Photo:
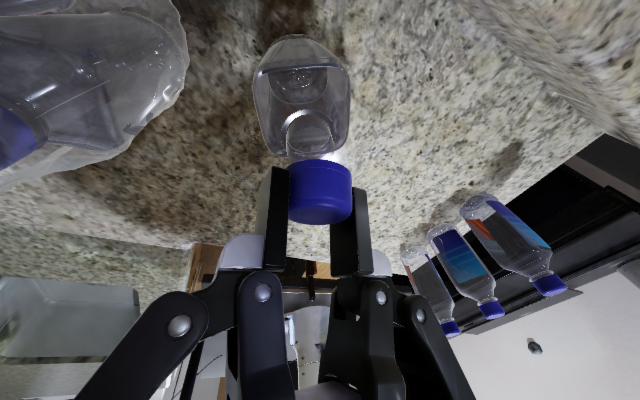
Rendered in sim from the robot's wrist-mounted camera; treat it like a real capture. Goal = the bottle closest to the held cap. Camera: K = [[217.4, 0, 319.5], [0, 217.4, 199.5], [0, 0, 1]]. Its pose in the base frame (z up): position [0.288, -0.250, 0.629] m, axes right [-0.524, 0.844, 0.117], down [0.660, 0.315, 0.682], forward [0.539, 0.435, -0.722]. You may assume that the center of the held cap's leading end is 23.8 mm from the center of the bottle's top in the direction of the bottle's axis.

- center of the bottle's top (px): (310, 150)
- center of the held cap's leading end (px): (316, 177)
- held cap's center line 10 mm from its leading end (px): (316, 198)
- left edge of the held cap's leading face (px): (282, 178)
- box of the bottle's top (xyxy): [286, 127, 334, 170]
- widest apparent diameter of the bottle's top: 48 px
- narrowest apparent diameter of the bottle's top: 42 px
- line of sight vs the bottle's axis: 31°
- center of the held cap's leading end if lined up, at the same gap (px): (315, 178)
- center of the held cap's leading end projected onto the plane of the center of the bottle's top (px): (312, 150)
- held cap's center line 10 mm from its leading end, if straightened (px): (319, 192)
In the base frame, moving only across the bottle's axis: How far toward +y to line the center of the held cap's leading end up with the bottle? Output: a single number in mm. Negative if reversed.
-1
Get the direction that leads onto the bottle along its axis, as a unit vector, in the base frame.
[0.00, 0.00, -1.00]
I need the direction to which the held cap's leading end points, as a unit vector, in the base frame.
[-0.40, -0.10, -0.91]
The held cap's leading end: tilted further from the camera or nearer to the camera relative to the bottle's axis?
nearer
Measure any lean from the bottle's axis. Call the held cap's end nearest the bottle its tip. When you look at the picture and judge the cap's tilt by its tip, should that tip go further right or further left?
The tip should go further left.
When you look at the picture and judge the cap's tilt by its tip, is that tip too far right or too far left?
The tip is too far right.
